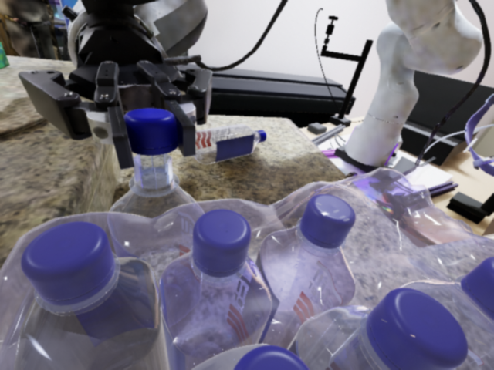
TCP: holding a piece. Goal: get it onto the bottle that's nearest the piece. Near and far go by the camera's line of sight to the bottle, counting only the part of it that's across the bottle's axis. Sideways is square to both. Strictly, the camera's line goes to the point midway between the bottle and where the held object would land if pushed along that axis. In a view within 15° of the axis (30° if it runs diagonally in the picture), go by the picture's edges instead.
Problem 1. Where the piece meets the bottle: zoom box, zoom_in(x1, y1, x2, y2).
zoom_in(100, 90, 200, 190)
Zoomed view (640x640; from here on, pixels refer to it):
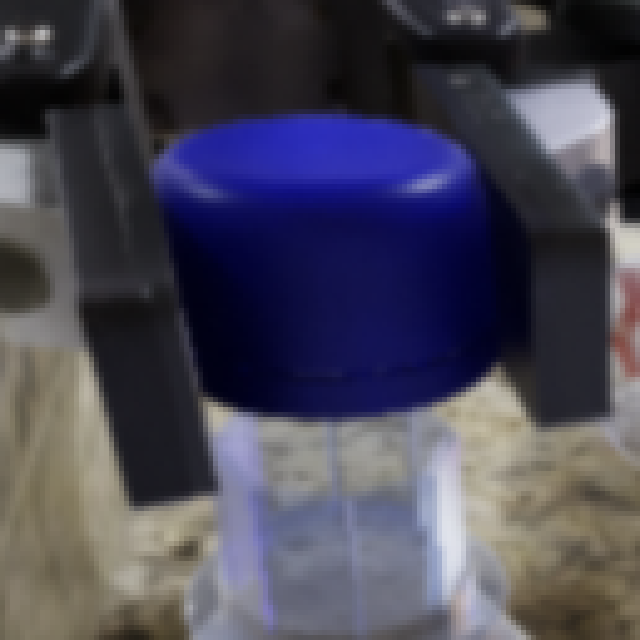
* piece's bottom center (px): [345, 359]
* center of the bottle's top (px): [335, 440]
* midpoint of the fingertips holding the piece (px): [381, 377]
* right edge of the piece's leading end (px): [499, 350]
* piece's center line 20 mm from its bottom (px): [318, 154]
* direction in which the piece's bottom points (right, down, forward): [-0.08, 0.85, 0.52]
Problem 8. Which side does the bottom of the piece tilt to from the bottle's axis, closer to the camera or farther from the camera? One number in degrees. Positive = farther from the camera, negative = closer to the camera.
-5
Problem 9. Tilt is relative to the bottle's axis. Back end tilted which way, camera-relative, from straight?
Away from the camera.
